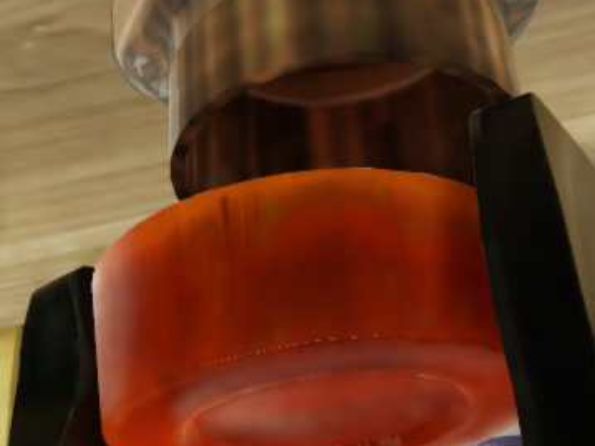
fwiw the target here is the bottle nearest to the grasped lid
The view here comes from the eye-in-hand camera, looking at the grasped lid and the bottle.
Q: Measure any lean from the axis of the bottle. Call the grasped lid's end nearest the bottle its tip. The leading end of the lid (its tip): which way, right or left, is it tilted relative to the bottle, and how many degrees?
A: Left, 2°
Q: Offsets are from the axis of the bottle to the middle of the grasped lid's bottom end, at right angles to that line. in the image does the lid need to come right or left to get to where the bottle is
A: right
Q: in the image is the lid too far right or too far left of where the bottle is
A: too far left
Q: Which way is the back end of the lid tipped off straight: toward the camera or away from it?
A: The back end is tipped away from the camera.
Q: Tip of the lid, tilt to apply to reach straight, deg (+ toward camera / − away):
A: -6°
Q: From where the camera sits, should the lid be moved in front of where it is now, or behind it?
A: in front
